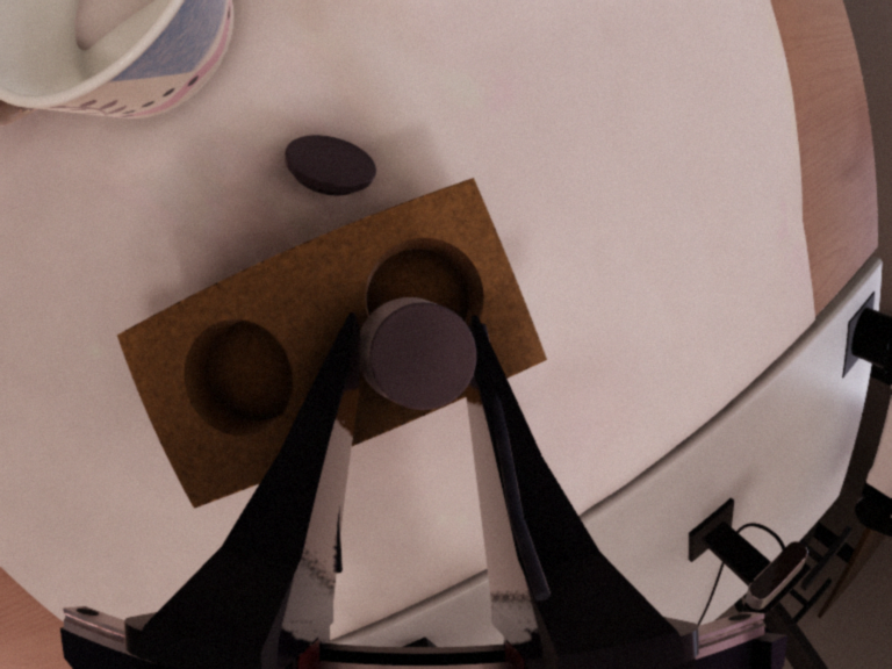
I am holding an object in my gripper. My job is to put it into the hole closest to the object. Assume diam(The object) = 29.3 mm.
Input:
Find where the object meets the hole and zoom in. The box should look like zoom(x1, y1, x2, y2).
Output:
zoom(250, 230, 590, 570)
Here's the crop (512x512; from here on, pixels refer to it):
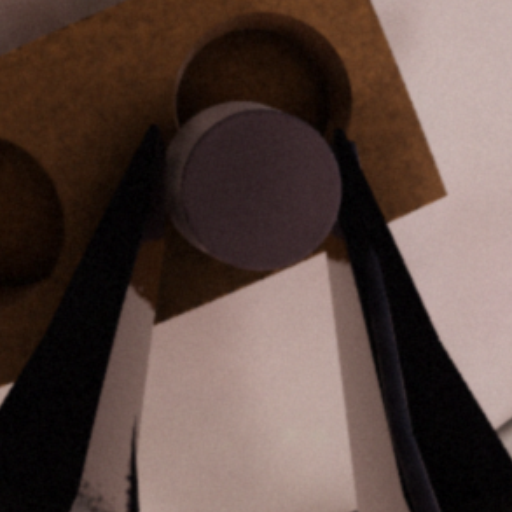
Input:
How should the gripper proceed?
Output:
Swing the object's rear end 2° down in the image, pivoting on its leading end. Move the object 4.4 mm right and 14.8 mm up in the image. Then guide it straight in.
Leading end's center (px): (241, 181)
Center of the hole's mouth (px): (264, 100)
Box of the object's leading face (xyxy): [160, 101, 319, 260]
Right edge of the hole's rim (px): (352, 101)
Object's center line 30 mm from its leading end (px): (258, 188)
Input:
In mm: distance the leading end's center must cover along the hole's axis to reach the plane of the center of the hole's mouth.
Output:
Can't tell exactly when looking along the axis: probably 0 to 8 mm. A side view would help.
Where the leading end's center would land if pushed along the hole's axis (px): (240, 181)
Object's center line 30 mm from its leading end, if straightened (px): (257, 196)
